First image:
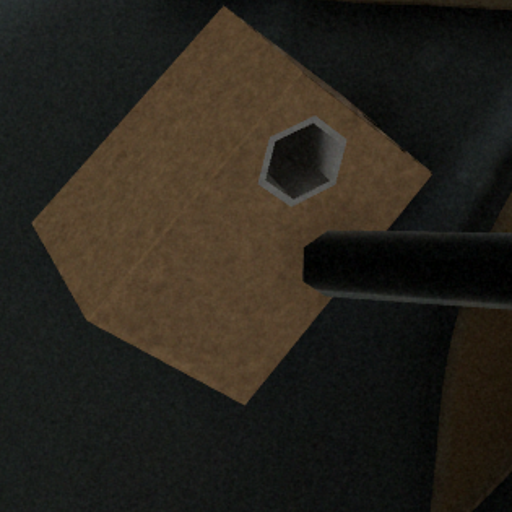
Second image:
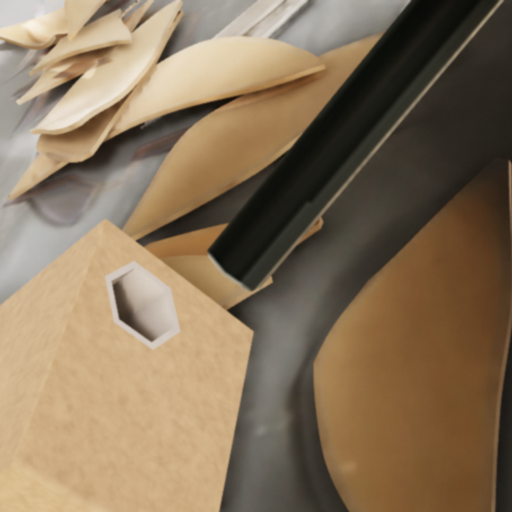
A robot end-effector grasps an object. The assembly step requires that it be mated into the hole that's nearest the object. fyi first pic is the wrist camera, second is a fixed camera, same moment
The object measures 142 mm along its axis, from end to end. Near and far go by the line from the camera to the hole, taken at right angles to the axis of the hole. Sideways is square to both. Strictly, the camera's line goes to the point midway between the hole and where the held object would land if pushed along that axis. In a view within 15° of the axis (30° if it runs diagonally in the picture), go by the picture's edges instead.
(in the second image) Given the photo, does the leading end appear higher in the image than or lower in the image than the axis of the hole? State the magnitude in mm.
Lower, 3.4 mm
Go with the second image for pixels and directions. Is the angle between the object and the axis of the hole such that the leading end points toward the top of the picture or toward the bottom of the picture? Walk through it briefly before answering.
Leading end at (231, 272)
30 mm back along its center line: (383, 90)
If it were straight, that would be at (409, 149)
The difference has a component of 64.7 px toward the top of the picture
At about 8.54 px/mm, that's 64.7 / 8.54 = 7.6 mm
Its tail end leans asin(7.6 / 30) = 15° that way, so its leading end points toward the bottom of the picture
Answer: Down
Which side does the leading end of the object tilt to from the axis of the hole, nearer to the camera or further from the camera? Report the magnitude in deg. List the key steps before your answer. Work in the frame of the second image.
If it were straight, the object would be seen about 55° from end-on
It's seen about 75° from end-on
Its tail end leans 75 - 55 = 20° further from the camera, so its leading end points nearer to the camera
Answer: Nearer, 20°
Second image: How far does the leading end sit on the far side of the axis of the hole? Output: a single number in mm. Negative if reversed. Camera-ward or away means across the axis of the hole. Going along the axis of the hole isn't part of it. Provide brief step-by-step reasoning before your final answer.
The second image: leading end at (231, 272), hole at (143, 304)
The first image: leading end at (324, 263), hole at (303, 161)
Let g be the gap along the axis, d the offset away from the second image's camera, and s the offset downward in the second image
s ≈ 3.4 mm
In the second image it looks 11.6 mm out along the axis: 0.76 g + 0.65 d - 0.01 s = 11.6
In the first image it looks 7.8 mm across the axis (down is positive): -0.94 d + 0.35 s = 7.8
Solving: g = 21.3 mm, d = -7.0 mm
Answer: -7.0
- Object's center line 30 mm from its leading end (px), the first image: (465, 269)
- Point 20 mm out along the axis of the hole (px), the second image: (234, 238)
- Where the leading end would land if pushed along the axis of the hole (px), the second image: (131, 342)
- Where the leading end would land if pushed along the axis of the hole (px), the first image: (268, 202)
